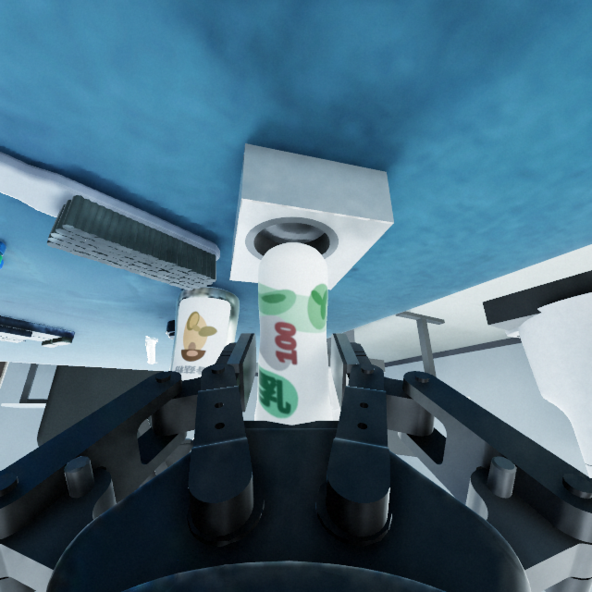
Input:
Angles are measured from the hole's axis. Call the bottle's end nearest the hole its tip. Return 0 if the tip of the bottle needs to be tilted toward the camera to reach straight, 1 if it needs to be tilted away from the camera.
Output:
1

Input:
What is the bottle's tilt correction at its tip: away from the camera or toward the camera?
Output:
The tip needs 7° away from the camera.

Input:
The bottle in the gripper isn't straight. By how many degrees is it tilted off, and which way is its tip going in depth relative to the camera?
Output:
7°, tip toward the camera
